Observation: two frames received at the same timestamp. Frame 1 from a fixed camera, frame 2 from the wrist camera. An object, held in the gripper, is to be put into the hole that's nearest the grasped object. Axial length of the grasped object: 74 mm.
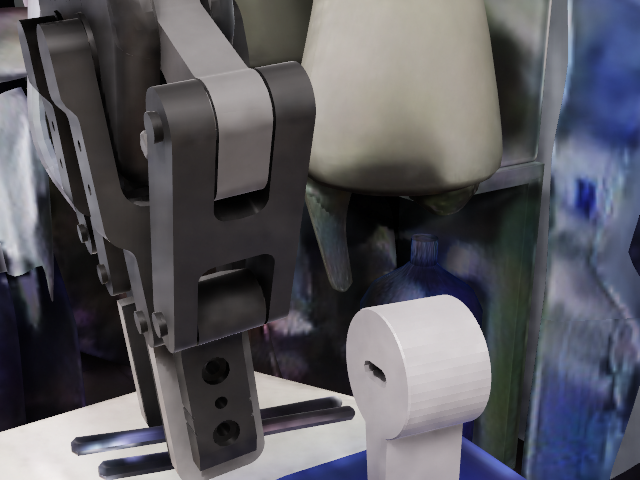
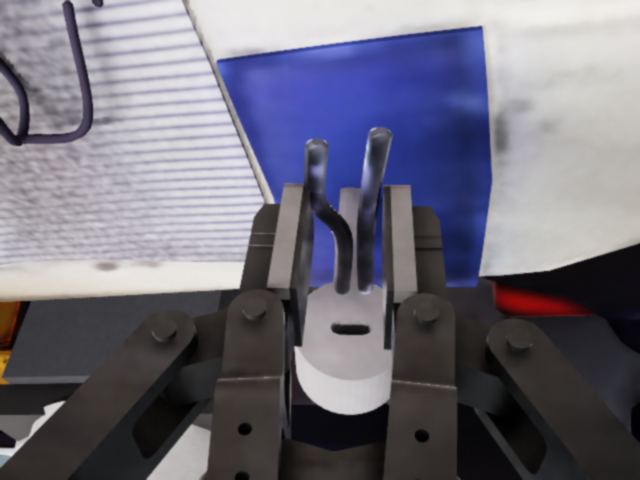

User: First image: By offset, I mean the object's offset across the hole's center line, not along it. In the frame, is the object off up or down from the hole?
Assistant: down
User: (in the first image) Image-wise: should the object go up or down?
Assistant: Up
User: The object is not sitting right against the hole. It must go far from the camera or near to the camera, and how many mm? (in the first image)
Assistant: Near to the camera, by 4.3 mm.
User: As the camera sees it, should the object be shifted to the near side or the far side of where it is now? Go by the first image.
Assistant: the near side
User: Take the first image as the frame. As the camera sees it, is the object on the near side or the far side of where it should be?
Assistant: the far side
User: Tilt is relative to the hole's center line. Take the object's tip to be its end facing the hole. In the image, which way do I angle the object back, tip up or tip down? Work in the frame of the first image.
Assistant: Tip up
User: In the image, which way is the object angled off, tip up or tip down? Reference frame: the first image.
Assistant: Tip down
